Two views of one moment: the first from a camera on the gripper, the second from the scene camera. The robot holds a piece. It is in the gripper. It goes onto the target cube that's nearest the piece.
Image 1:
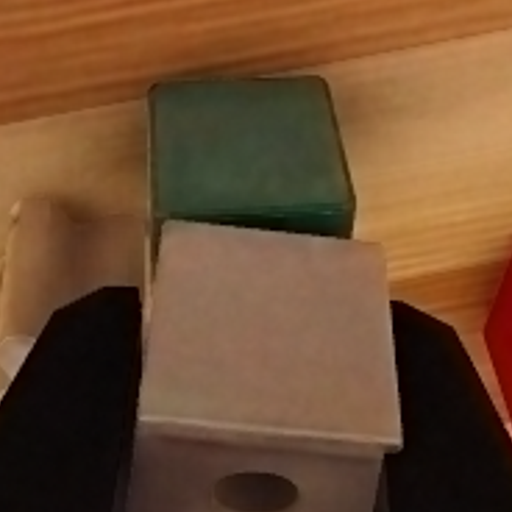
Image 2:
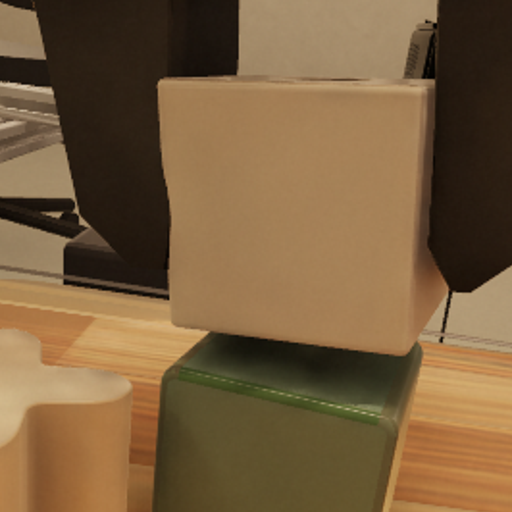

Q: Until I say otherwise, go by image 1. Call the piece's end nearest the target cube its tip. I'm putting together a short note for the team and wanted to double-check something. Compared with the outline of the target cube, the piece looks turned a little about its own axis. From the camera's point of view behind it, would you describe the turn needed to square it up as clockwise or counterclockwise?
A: Counterclockwise

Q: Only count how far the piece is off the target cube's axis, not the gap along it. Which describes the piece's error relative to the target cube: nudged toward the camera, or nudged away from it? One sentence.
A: It's nudged toward the camera.

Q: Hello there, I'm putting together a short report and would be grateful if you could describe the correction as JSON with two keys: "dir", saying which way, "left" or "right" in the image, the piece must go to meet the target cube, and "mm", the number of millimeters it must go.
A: {"dir": "left", "mm": 0.8}

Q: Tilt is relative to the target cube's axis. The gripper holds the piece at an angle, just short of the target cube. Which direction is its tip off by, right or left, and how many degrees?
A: Right, 8 degrees

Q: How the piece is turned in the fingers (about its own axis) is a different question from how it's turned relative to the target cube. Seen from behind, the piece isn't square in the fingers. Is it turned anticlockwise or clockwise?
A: clockwise

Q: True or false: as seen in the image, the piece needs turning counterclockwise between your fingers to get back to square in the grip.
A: True
